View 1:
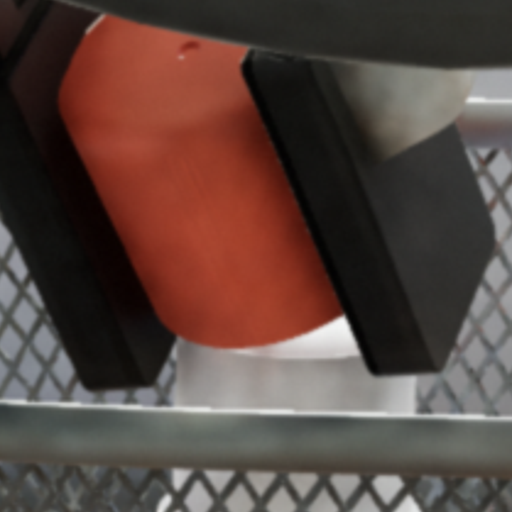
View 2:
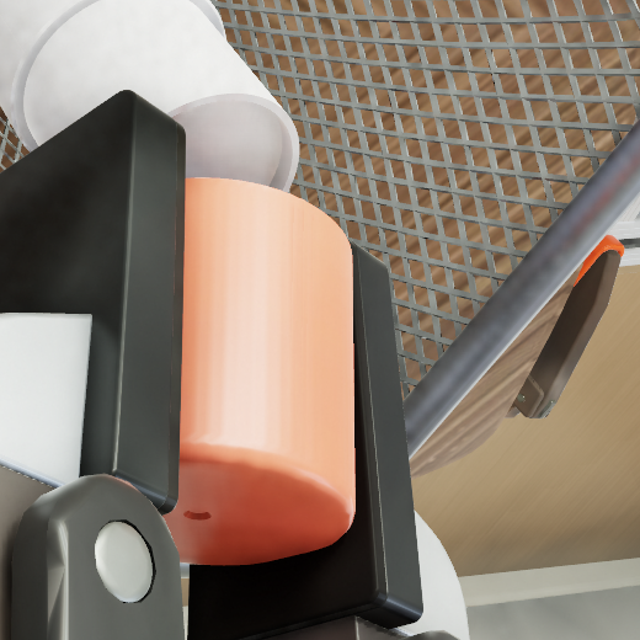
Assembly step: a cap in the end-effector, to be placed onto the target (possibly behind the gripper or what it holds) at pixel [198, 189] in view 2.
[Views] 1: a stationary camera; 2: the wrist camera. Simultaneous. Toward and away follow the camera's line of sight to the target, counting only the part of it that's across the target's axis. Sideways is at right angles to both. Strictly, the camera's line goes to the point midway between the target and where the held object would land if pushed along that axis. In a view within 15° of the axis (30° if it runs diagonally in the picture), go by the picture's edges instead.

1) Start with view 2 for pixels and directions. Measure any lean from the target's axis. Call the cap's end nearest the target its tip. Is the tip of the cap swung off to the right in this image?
Yes.

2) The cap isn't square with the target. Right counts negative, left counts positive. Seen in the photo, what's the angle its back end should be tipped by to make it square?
-31°

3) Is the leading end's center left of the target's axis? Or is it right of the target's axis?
Left

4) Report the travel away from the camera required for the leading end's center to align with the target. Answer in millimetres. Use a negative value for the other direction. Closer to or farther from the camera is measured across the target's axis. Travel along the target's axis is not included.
-0.5

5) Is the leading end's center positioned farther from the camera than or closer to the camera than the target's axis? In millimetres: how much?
Farther, 0.5 mm
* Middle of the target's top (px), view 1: [297, 321]
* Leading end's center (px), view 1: [283, 253]
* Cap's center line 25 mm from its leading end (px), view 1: [191, 55]
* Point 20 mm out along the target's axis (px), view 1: [301, 121]
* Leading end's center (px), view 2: [211, 257]
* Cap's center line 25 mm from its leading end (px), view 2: [197, 506]
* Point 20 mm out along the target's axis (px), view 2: [296, 328]
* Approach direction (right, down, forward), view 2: [-0.40, -0.63, 0.67]
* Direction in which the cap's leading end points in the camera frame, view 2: [0.09, -0.83, 0.56]
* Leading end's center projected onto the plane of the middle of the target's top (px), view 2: [177, 207]
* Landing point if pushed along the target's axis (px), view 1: [281, 329]
